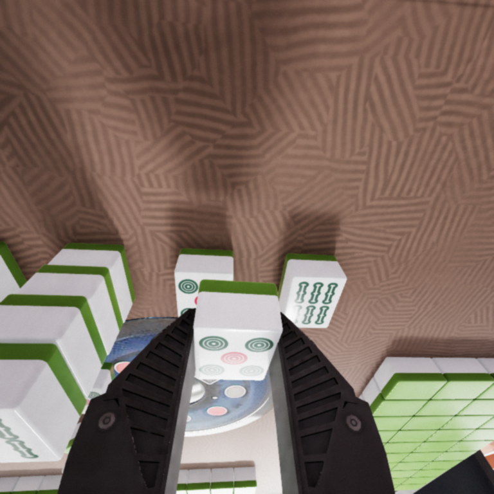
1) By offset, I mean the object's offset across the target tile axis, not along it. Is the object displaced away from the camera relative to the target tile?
No
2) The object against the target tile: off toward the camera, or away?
toward the camera
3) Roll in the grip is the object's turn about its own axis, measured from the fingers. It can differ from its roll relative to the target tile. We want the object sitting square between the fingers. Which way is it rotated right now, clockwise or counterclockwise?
Right now it's rotated clockwise, by 2°.
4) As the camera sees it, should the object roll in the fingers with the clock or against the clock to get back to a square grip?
against the clock
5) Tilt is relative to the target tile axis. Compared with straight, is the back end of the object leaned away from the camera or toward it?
Away from the camera
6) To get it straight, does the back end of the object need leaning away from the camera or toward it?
Toward the camera
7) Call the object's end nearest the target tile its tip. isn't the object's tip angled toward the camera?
yes
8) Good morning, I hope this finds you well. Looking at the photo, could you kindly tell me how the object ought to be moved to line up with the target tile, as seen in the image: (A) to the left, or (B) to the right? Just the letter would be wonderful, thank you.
A
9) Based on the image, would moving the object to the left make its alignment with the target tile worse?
No
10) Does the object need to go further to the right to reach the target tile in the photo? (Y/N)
N
